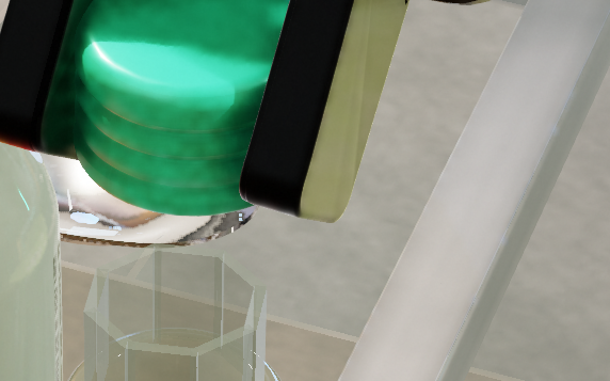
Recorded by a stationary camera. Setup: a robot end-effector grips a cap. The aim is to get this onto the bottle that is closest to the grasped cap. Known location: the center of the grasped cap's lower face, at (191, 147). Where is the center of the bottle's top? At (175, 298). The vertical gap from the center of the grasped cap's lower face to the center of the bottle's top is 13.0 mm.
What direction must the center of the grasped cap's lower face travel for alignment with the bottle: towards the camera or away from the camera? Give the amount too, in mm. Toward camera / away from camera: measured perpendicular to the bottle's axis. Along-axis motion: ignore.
11 mm towards
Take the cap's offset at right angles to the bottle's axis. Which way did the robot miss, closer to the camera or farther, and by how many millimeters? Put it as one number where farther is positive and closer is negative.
+11 mm
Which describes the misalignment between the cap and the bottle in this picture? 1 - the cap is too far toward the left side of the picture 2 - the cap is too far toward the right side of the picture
2
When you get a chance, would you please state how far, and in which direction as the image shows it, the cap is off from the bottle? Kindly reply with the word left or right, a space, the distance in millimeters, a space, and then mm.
right 2 mm
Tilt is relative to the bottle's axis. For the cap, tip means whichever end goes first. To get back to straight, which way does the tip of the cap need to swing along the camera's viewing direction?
Toward the camera
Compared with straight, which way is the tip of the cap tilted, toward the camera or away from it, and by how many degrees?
Away from the camera, 2.2°
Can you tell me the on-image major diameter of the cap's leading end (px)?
235
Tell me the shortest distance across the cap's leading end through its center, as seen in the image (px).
145
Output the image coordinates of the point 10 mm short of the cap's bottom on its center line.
(193, 74)
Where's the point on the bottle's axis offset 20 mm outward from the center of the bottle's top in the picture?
(176, 151)
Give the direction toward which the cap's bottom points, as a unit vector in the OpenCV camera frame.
[0.02, 0.74, 0.67]
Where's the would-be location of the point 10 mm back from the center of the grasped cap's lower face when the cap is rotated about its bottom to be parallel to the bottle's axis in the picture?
(192, 72)
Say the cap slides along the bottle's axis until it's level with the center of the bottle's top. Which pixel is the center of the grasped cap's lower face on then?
(190, 240)
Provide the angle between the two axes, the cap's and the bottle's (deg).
2.3
